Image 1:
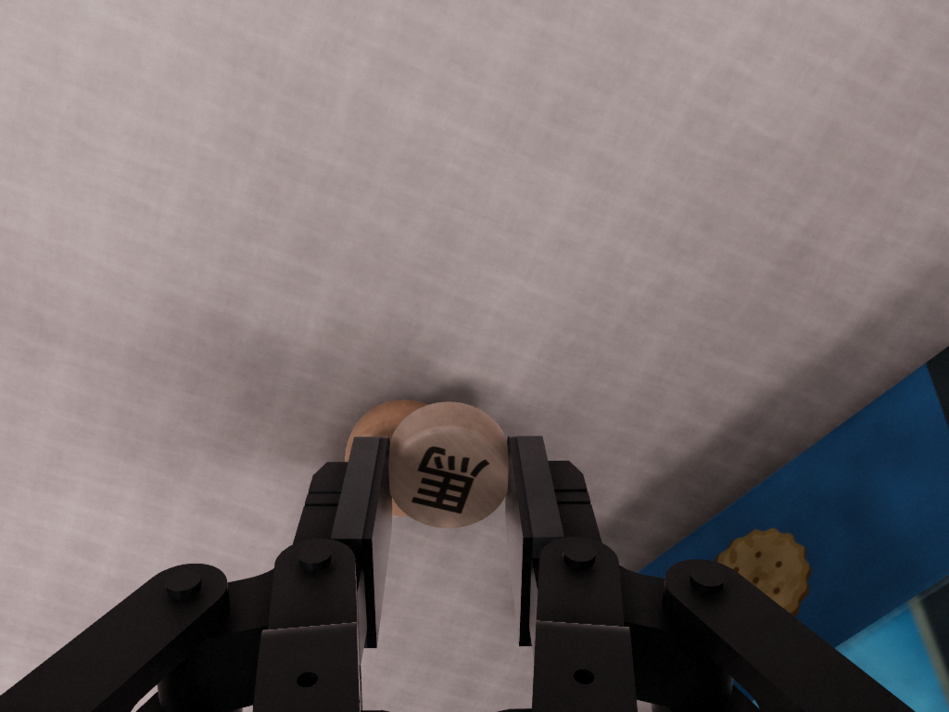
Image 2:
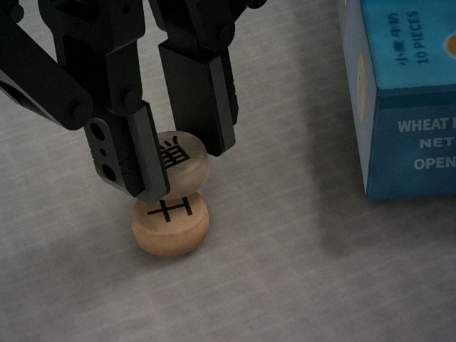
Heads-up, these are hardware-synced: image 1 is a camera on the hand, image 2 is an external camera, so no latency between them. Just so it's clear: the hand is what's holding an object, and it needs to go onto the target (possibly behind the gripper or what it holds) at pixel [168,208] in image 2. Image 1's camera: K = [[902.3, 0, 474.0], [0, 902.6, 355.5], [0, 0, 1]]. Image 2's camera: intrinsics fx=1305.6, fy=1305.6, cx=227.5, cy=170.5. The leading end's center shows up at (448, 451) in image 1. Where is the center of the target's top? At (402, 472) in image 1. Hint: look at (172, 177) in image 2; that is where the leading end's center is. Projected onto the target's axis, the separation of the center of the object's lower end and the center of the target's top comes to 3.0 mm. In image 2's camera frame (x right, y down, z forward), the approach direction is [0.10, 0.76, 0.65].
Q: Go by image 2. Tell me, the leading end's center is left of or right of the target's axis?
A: right

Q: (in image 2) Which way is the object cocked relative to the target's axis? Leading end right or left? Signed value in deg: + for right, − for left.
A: 1

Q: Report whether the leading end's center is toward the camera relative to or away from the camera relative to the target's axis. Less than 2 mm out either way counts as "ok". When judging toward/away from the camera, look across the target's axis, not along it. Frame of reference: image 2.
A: away

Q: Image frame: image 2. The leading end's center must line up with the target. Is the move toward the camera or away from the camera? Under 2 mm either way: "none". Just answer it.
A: toward
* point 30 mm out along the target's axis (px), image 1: (396, 568)
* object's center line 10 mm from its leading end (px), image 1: (448, 479)
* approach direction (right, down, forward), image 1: [-0.03, -0.47, 0.88]
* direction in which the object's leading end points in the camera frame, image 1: [-0.03, -0.46, 0.89]
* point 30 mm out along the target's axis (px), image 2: (156, 137)
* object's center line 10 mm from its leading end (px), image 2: (168, 153)
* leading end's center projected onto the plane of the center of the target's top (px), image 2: (173, 183)
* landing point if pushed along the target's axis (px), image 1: (448, 443)

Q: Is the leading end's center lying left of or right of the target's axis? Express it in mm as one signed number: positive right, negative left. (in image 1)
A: 9.4

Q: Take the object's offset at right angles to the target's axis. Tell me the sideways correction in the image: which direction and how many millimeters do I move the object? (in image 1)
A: Left, 9.4 mm
